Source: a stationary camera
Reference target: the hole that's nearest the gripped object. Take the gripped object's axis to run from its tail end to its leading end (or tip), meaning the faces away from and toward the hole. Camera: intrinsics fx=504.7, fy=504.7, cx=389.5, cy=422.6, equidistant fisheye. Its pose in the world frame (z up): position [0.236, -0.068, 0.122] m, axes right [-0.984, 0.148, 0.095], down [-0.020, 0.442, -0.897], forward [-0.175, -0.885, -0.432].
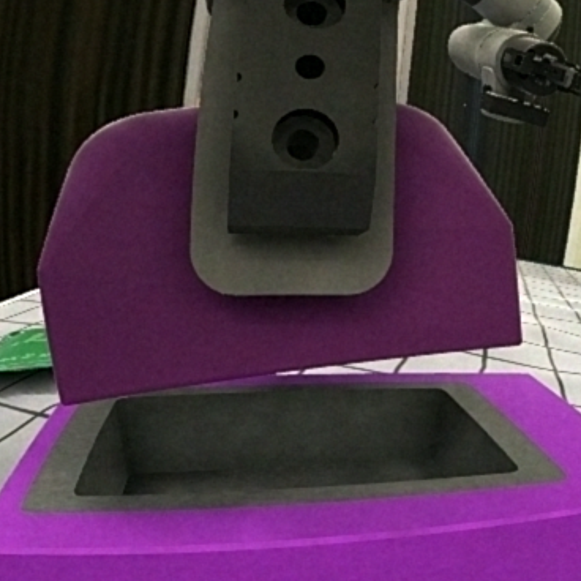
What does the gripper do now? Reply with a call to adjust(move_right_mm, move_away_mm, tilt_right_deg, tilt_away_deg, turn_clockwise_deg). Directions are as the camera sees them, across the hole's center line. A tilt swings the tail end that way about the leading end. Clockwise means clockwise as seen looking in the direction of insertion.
adjust(0.9, -0.1, 8, -13, 1)

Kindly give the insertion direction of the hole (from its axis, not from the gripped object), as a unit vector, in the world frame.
[0.00, 0.00, -1.00]

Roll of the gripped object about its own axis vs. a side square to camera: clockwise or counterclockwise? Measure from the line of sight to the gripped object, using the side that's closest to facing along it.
Counterclockwise

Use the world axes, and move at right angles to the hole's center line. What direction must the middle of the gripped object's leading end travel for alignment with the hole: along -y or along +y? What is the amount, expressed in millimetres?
0 mm
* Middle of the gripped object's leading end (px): [289, 359]
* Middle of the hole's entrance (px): [294, 430]
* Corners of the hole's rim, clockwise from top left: [117, 396], [445, 387], [523, 471], [69, 496]
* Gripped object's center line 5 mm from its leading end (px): [285, 326]
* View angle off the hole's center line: 63°
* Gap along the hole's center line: 12 mm
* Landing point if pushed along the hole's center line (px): [288, 430]
